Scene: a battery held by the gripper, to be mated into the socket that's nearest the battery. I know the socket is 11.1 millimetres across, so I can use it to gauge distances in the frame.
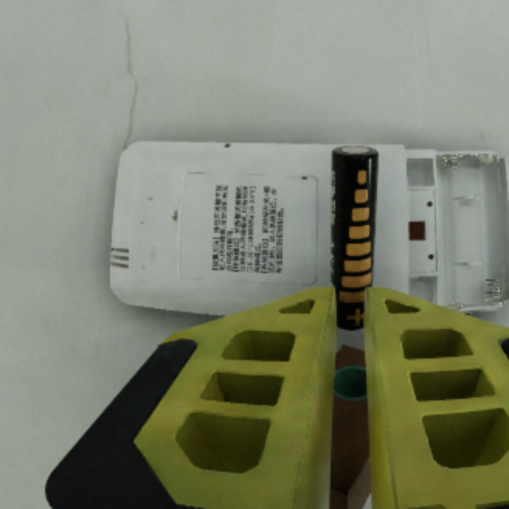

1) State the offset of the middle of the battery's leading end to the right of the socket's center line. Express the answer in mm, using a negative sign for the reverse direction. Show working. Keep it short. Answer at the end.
Leading end at (350, 323), socket at (353, 382)
Gap along the axis ≈ 19.3 mm
Pushed straight in, it lands at (350, 375)
Its miss has a component of 3.1 px to the left
Scale that way ≈ 3.73 px/mm
Offset = 3.1 / 3.73 = 0.8 mm
Answer: -0.8

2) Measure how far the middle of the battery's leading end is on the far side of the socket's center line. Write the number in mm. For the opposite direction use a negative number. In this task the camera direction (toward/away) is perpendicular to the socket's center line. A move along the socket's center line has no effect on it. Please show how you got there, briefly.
Leading end at (350, 323), socket at (353, 382)
Gap along the axis ≈ 19.3 mm
Pushed straight in, it lands at (350, 375)
Its miss has a component of 7.5 px further from the camera
Scale that way ≈ 2.58 px/mm
Offset = 7.5 / 2.58 = 2.9 mm
Answer: +2.9

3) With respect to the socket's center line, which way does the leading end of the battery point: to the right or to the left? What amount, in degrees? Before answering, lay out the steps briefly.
Leading end at (350, 323)
30 mm back along its center line: (353, 213)
If it were straight, that would be at (351, 217)
The difference has a component of 2.0 px to the right
At about 4.55 px/mm, that's 2.0 / 4.55 = 0.4 mm
Its back end leans asin(0.4 / 30) = 1° that way, so its leading end points to the left
Answer: 1 degree left
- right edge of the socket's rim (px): (374, 382)
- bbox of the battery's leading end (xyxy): [330, 312, 370, 335]
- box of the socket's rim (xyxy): [332, 368, 374, 397]
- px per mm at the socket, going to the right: 3.8
